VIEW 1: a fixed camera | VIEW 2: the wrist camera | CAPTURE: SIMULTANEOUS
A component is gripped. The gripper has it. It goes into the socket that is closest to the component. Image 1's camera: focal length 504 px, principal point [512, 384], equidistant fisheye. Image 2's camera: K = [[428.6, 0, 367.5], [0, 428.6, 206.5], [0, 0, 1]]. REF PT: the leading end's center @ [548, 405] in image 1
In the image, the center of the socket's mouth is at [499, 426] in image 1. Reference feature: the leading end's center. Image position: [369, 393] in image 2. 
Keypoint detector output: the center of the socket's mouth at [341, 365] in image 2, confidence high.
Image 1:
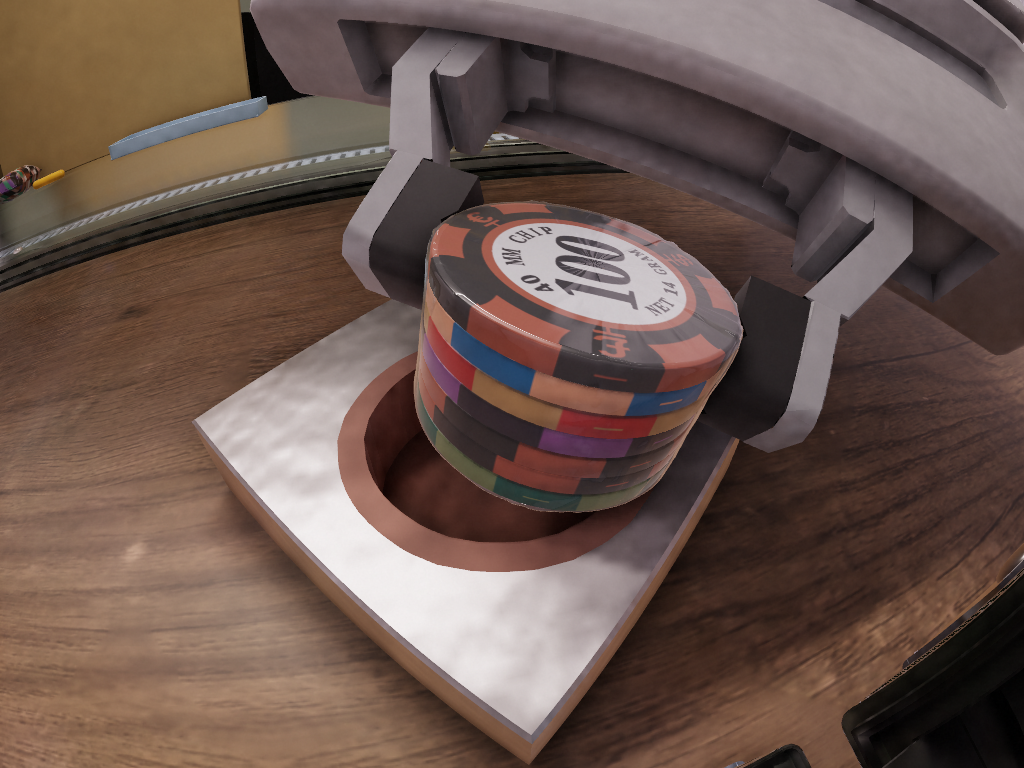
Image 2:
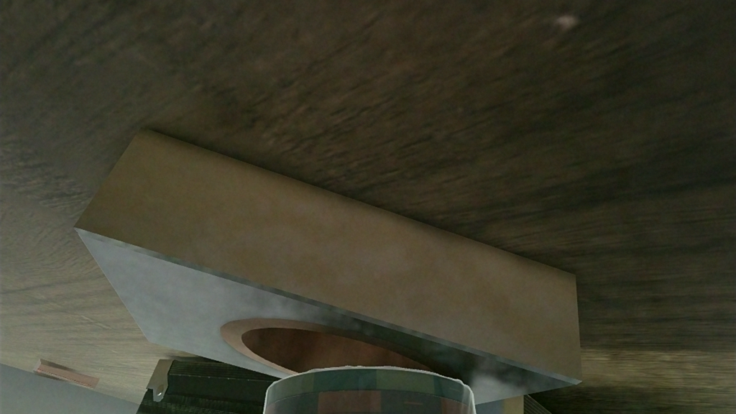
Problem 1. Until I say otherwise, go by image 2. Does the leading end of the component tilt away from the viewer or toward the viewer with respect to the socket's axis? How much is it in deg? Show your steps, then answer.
If it were straight, the component would be seen about 80° from end-on
It's seen about 77° from end-on
Its rear end leans 80 - 77 = 3° toward the viewer, so its leading end points away from the viewer
Answer: away, 3°

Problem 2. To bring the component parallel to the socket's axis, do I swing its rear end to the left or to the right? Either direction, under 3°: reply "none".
left

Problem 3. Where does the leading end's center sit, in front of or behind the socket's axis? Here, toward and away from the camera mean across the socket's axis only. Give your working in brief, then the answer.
Image 2: leading end at [369, 393], socket at [341, 365]
Image 1: leading end at [548, 405], socket at [499, 426]
Let g be the gap along the axis, d the offset away from image 2's camera, and s the offset to the right in image 2
s ≈ 7.0 mm
In image 2 it looks 3.8 mm out along the axis: 0.98 g + 0.21 d - 0.01 s = 3.8
In image 1 it looks 2.8 mm out along the axis: 0.72 g - 0.62 d - 0.33 s = 2.8
Solving: g = 4.6 mm, d = -2.9 mm
Answer: in front

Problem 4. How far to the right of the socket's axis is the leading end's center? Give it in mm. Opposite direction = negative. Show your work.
Leading end at [369, 393], socket at [341, 365]
Gap along the axis ≈ 4.6 mm
Pushed straight in, it lands at [374, 370]
Its miss has a component of 33.3 px to the right
Scale that way ≈ 4.73 px/mm
Offset = 33.3 / 4.73 = 7.0 mm
Answer: 7.0

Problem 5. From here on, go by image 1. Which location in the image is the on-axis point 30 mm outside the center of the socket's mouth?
[493, 252]

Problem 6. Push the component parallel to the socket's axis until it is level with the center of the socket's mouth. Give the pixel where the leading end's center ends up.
[547, 426]
